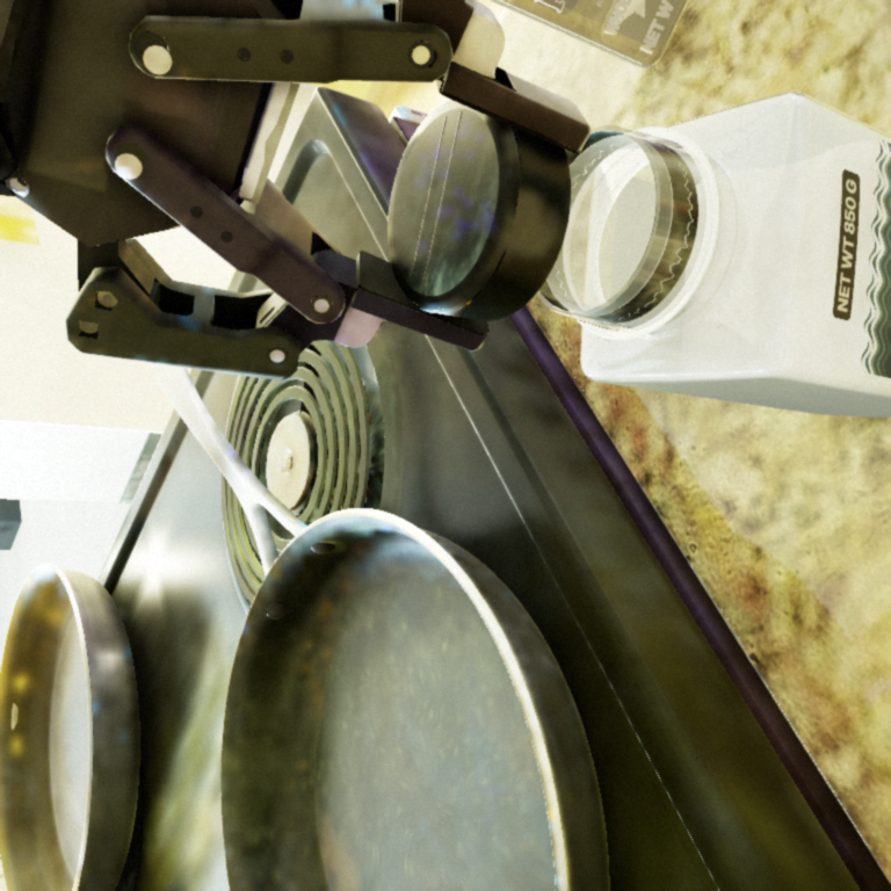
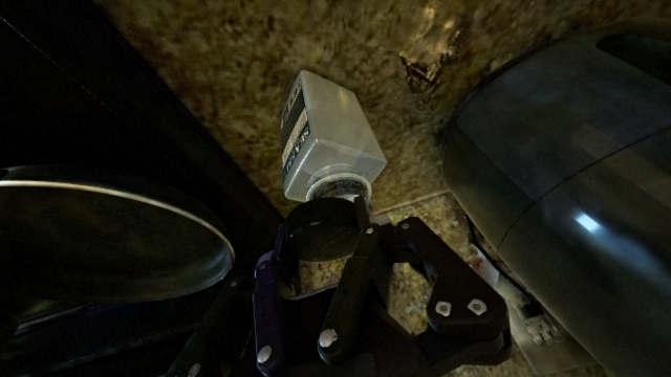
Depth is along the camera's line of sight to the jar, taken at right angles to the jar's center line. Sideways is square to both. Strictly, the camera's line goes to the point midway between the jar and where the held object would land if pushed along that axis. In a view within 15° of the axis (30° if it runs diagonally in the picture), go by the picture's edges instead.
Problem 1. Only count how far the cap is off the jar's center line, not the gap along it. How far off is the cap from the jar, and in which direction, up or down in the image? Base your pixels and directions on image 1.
4.6 mm down

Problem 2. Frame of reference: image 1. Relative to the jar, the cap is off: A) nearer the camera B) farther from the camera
B

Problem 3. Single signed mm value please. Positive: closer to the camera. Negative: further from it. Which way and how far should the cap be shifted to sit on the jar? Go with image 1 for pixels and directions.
19.6

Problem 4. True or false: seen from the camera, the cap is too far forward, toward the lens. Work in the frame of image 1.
False
